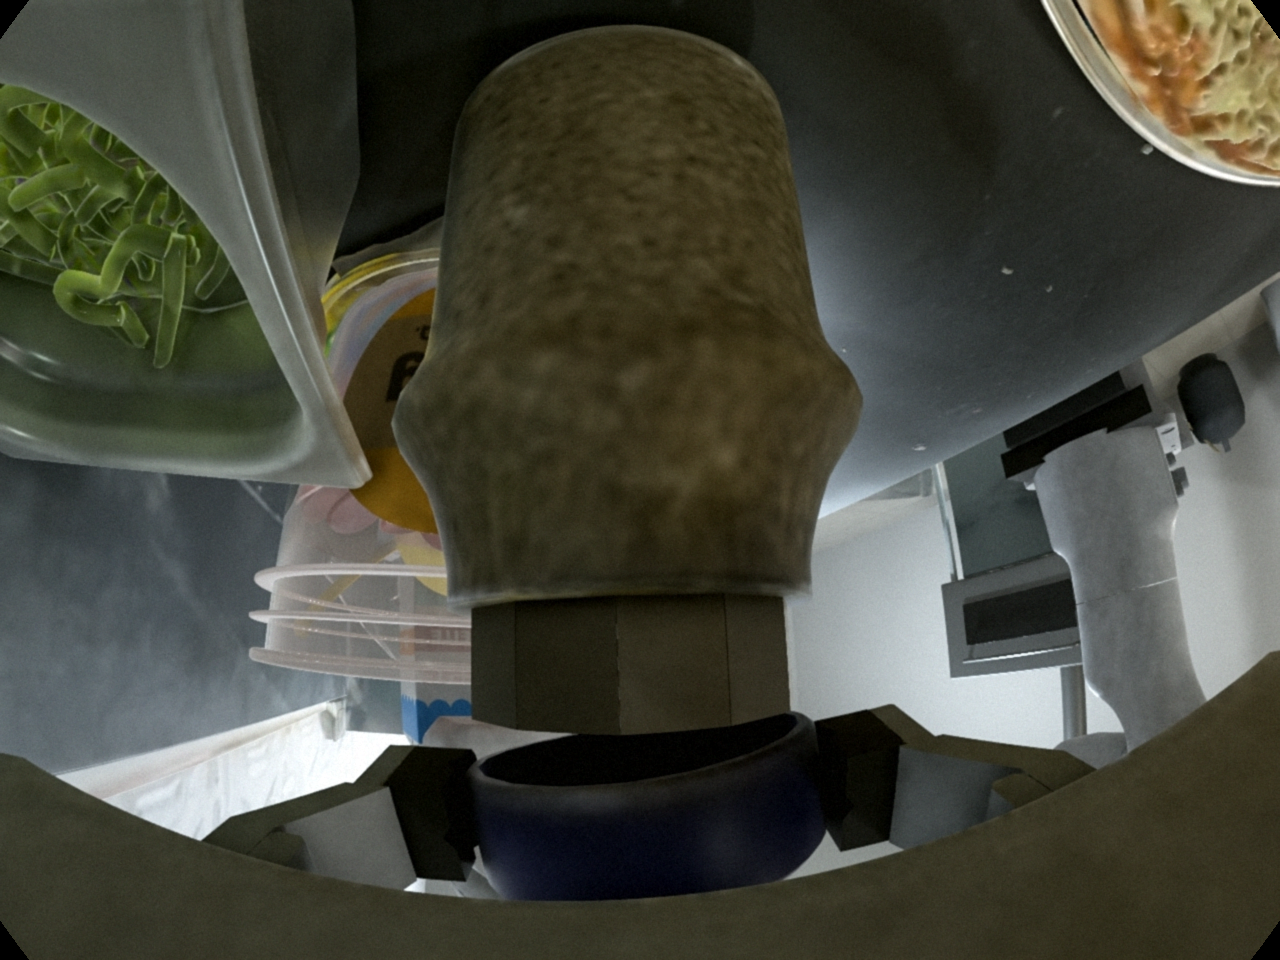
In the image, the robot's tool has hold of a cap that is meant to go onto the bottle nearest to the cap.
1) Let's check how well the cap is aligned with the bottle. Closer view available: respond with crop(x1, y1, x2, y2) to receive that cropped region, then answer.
crop(380, 410, 930, 960)
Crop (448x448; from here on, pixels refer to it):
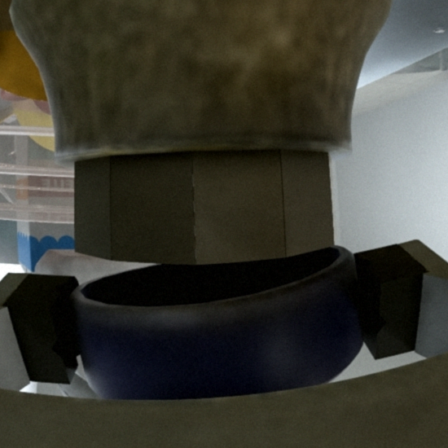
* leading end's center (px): (210, 272)
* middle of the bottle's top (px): (207, 247)
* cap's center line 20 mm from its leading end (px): (225, 360)
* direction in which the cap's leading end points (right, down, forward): [-0.15, -0.94, 0.31]
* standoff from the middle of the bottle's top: 5.7 mm
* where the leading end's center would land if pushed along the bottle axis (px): (209, 245)
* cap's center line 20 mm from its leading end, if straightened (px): (214, 362)
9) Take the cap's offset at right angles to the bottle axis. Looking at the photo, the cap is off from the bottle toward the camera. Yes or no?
No
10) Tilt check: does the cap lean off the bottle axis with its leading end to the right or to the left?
left
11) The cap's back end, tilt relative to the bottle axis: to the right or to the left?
right
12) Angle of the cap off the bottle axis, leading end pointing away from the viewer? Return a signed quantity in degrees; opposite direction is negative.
-1
